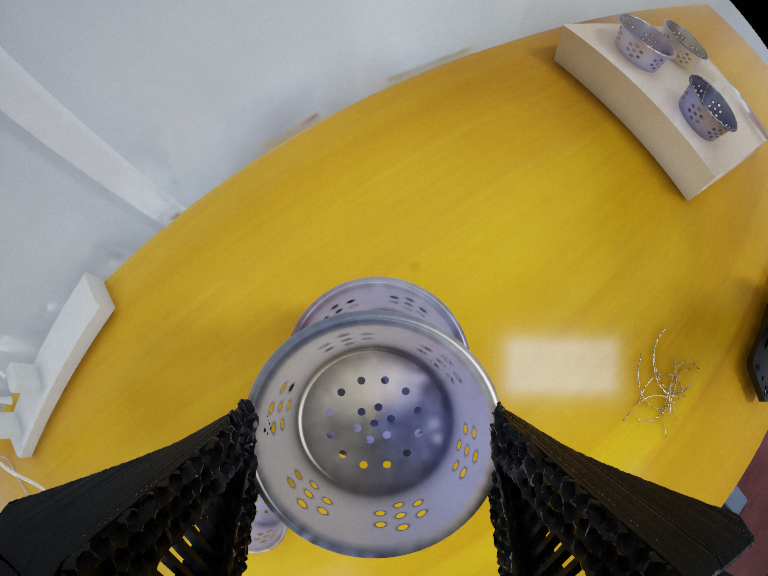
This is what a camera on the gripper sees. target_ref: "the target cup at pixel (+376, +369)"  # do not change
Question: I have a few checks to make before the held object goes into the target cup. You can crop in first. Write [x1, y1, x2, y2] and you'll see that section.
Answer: [110, 106, 580, 576]
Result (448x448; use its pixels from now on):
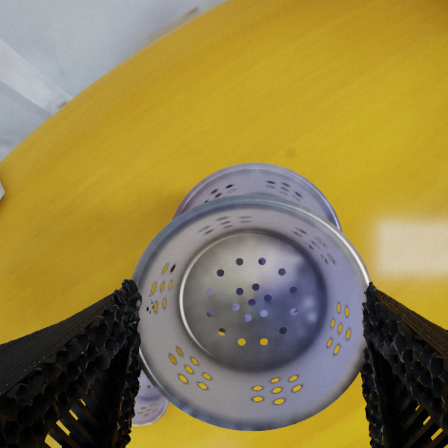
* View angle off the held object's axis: 10°
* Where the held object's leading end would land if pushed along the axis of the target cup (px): x=252, y=300
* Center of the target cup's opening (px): x=254, y=251
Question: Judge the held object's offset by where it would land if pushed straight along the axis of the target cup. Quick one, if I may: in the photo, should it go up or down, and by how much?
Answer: Up, 20 mm
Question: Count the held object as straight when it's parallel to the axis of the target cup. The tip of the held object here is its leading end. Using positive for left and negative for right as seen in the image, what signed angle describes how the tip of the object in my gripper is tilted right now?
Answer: 4°
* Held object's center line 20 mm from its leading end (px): x=251, y=312
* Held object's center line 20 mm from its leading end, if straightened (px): x=247, y=313
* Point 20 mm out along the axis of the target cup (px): x=250, y=252
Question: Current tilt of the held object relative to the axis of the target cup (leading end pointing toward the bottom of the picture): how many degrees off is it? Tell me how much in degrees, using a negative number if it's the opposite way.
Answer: 1
